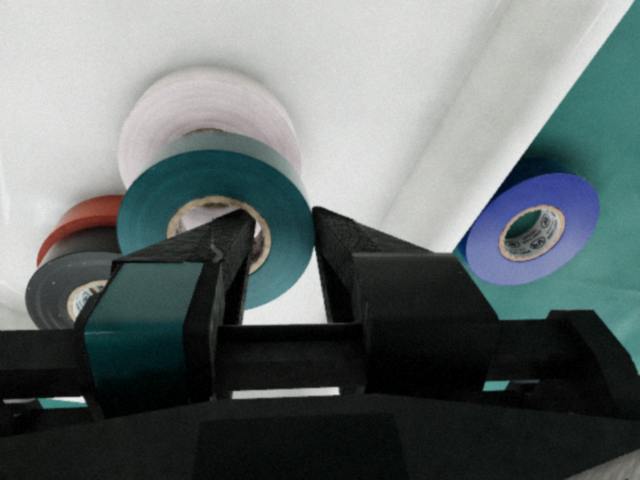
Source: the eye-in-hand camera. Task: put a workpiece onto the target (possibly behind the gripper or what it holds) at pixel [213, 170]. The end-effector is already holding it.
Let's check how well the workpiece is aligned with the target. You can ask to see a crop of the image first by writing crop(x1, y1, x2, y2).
crop(20, 40, 350, 370)
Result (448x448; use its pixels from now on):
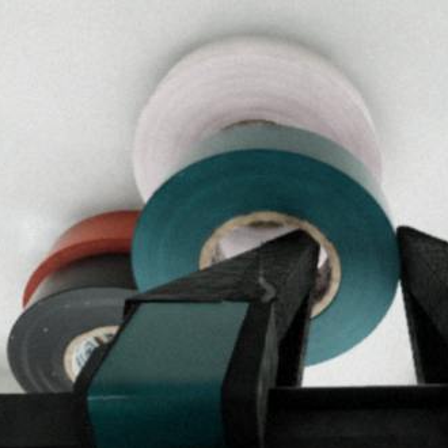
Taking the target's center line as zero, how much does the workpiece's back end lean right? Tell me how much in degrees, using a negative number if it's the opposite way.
-1
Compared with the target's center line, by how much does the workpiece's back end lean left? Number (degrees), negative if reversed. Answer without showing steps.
1
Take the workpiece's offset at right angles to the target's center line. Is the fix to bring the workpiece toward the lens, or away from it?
Toward the lens, 9 mm.
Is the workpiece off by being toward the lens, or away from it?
Away from the lens, 9 mm.
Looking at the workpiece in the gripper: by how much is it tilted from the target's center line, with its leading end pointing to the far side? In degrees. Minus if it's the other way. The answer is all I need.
2
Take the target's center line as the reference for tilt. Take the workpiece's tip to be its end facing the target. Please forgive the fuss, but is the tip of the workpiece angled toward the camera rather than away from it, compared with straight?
No
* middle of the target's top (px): (262, 177)
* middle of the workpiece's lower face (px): (276, 239)
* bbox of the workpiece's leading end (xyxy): [150, 123, 393, 331]
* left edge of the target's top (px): (130, 156)
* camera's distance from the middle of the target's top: 18.5 cm
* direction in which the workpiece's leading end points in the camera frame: [-0.13, -0.55, 0.83]
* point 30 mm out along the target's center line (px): (253, 227)
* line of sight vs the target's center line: 27 deg
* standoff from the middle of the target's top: 20 mm
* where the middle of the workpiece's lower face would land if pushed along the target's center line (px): (279, 205)
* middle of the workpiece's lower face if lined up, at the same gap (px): (256, 209)
